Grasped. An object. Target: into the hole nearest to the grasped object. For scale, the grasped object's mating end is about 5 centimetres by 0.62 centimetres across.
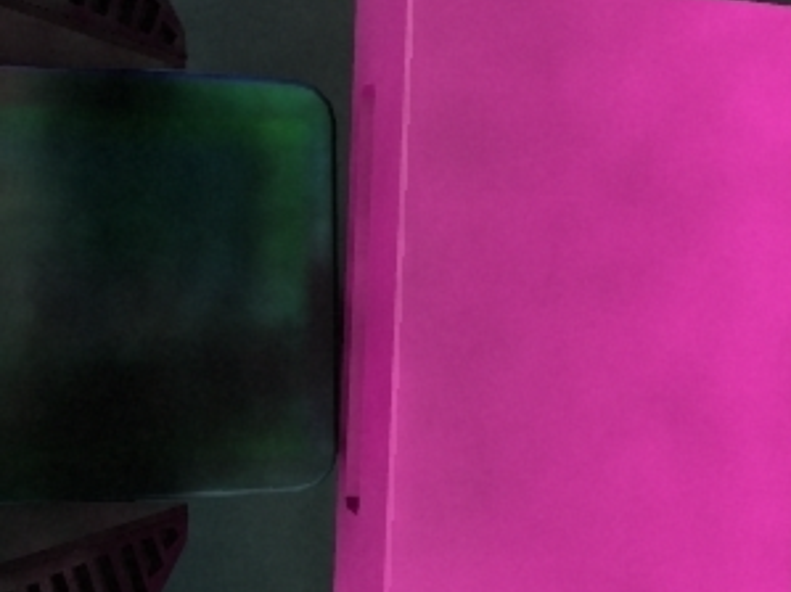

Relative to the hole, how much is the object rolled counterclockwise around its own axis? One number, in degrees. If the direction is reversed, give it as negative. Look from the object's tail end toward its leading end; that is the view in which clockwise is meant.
3
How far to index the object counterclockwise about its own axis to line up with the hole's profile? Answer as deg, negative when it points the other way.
-3
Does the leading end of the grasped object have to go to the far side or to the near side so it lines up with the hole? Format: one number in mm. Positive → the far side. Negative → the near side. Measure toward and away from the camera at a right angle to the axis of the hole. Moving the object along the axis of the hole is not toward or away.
-8.8
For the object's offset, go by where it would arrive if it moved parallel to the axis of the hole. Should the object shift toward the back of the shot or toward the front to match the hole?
Toward the front
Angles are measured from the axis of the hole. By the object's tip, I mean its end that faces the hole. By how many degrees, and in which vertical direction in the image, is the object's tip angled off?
2° up
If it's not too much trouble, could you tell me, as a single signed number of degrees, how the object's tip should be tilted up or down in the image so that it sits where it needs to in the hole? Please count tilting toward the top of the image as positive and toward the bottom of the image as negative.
-2°
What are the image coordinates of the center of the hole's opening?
[359, 299]
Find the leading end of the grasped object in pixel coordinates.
[332, 286]
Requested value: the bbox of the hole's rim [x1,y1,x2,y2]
[344, 83, 375, 516]
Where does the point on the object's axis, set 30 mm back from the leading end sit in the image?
[68, 285]
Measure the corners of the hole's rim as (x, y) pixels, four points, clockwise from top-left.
[360, 86], [375, 83], [358, 516], [344, 506]
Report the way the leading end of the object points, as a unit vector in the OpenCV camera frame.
[0.87, -0.01, 0.49]
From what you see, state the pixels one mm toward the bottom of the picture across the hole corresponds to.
8.4
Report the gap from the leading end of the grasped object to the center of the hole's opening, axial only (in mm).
1.3 mm
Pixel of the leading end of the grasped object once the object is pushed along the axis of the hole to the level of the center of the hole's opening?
[343, 287]
